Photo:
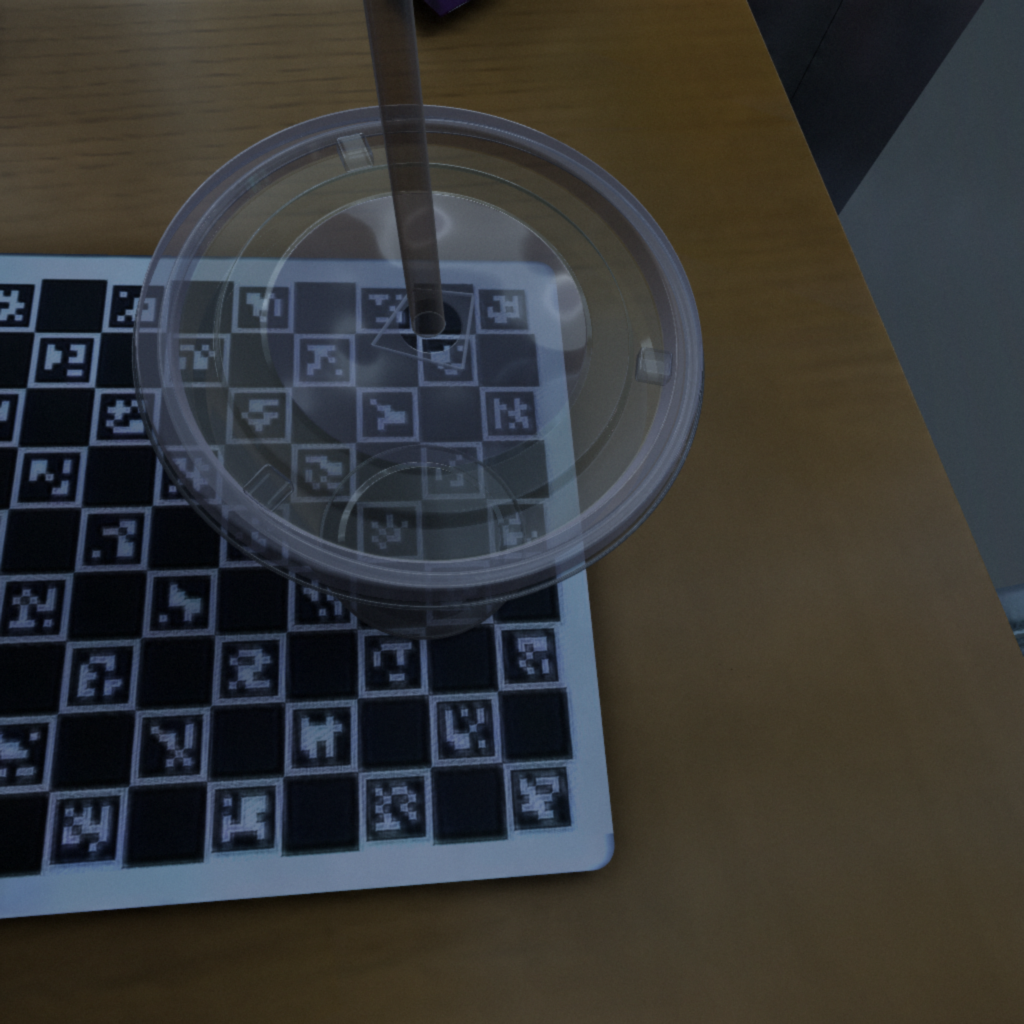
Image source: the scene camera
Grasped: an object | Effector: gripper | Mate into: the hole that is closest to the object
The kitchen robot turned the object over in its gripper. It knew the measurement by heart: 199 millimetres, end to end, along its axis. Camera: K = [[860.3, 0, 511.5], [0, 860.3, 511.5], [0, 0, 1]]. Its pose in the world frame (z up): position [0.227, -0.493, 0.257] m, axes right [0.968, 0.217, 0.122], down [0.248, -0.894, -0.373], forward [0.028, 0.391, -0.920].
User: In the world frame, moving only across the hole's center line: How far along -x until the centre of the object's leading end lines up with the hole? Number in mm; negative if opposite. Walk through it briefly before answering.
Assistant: Move right ≈ 0.1 mm, along [0.98, 0.21, 0.00]
Move to the far side ≈ -0.2 mm, along [-0.21, 0.98, 0.00]
x: 0.1 × 0.98 + -0.2 × -0.21 = 0.1 mm
Answer: -0.1
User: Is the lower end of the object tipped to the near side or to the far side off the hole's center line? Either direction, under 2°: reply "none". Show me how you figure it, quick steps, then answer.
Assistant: If it were straight, the object would be seen about 34° from end-on
It's seen about 42° from end-on
Its back end leans 42 - 34 = 8° to the far side, so its lower end points to the near side
Answer: Near side
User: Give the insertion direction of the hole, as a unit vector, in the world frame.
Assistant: [0.00, 0.00, -1.00]
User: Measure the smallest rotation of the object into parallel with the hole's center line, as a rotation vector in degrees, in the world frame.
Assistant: [6, 9, 0]
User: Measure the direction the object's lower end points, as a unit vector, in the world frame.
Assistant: [0.15, -0.10, -0.98]
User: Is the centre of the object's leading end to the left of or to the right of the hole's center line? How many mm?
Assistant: 0.1 mm left
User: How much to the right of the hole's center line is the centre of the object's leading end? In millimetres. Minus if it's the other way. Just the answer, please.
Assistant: -0.1
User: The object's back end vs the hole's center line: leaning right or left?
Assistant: Left
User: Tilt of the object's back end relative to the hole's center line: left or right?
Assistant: Left
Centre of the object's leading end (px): (428, 325)
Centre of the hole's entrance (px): (428, 330)
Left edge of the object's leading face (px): (411, 325)
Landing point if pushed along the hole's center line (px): (428, 329)
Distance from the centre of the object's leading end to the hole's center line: 0.2 mm
